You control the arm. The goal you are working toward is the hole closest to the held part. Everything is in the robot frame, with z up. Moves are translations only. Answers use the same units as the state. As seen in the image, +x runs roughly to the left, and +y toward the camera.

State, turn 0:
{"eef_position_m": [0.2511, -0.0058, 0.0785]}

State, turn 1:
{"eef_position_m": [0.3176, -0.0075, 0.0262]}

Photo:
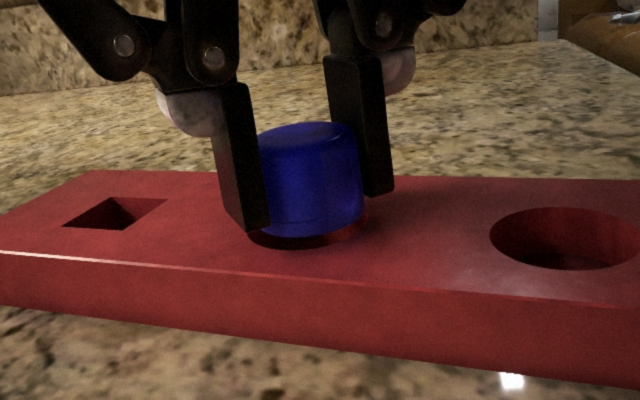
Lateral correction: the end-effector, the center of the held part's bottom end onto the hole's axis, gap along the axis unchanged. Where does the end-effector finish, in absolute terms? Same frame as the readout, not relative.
[0.3190, -0.0087, 0.0262]

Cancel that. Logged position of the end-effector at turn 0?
[0.2511, -0.0058, 0.0785]

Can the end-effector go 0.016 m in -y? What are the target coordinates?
[0.3176, -0.0235, 0.0262]
